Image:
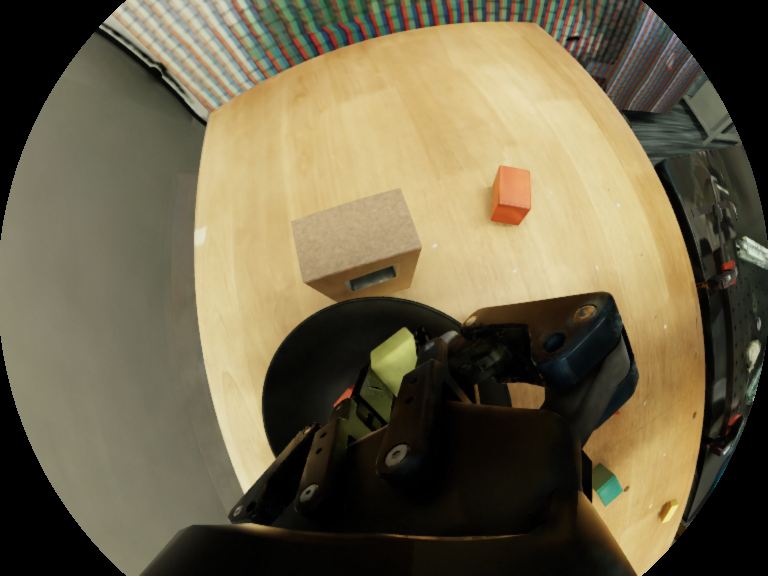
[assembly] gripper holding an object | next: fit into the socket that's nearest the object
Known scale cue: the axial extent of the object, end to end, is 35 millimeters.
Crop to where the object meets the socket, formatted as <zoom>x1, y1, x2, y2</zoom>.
<zoom>290, 220, 490, 420</zoom>
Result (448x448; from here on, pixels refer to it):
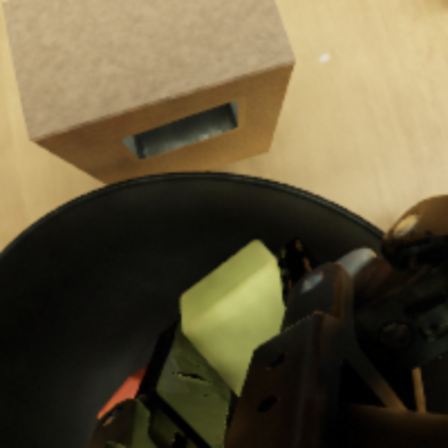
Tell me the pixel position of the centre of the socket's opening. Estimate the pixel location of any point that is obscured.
(183, 133)
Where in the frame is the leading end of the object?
(220, 280)
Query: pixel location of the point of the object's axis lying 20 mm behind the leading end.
(269, 335)
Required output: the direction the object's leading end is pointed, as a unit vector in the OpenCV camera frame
[-0.64, -0.77, -0.08]
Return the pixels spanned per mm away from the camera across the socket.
0.9
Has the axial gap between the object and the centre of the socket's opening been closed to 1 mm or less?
no
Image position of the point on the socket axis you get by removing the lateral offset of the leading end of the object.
(226, 278)
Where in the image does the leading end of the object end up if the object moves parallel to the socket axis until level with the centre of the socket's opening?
(178, 134)
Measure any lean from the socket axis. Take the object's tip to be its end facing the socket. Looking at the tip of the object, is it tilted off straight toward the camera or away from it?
Toward
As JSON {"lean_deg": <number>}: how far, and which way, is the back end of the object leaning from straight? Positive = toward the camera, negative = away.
{"lean_deg": -14.3}
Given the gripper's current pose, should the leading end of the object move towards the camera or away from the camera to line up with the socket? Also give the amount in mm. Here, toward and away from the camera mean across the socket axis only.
Can't tell exactly from this view: somewhere between 5.0 mm towards and 6.0 mm away. I'd look again from closer, or from another side.
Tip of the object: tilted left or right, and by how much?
Left by 23.7°
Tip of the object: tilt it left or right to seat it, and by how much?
Right by 23.7°
